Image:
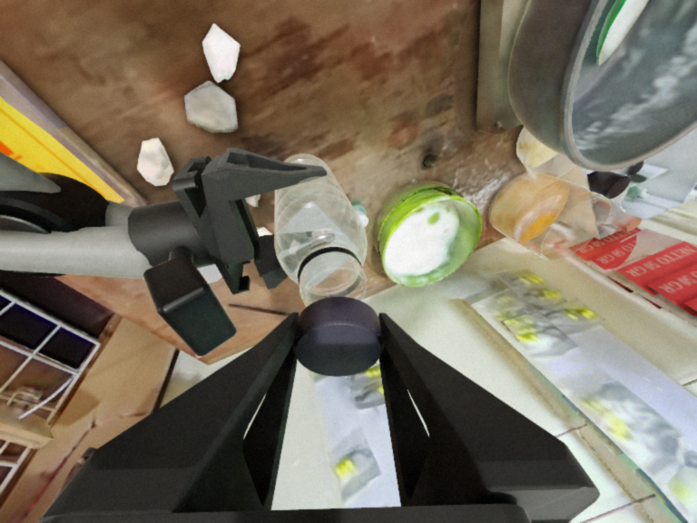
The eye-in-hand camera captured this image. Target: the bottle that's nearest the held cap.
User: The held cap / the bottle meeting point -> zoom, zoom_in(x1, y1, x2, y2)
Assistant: zoom_in(260, 220, 420, 380)
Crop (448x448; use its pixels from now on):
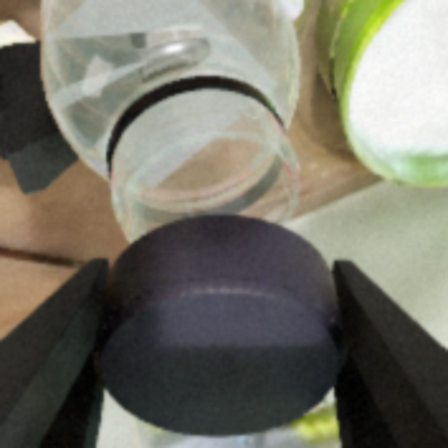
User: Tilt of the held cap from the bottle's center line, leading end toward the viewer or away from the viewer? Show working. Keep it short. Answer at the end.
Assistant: If it were straight, the held cap would be seen about 54° from end-on
It's seen about 50° from end-on
Its tail end leans 54 - 50 = 4° toward the viewer, so its leading end points away from the viewer
Final answer: away
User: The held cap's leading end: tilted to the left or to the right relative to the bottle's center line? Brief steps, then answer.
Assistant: Leading end at (220, 298)
10 mm back along its center line: (220, 349)
If it were straight, that would be at (233, 350)
The difference has a component of 12.3 px to the left
At about 6.43 px/mm, that's 12.3 / 6.43 = 1.9 mm
Its tail end leans asin(1.9 / 10) = 11° that way, so its leading end points to the right
Final answer: right
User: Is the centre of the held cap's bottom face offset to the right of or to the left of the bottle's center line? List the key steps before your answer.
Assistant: Leading end at (220, 298), bottle at (212, 204)
Gap along the axis ≈ 22.6 mm
Pushed straight on, it lands at (197, 205)
Its miss has a component of 14.7 px to the left
Scale that way ≈ 5.12 px/mm
Offset = 14.7 / 5.12 = 2.9 mm
Final answer: left
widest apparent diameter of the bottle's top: 186 px
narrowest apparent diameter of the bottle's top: 129 px
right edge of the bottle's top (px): (301, 180)
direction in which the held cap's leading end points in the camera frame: [-0.03, -0.57, 0.82]
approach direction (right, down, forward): [-0.23, -0.59, 0.77]
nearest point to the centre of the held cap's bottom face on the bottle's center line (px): (237, 296)
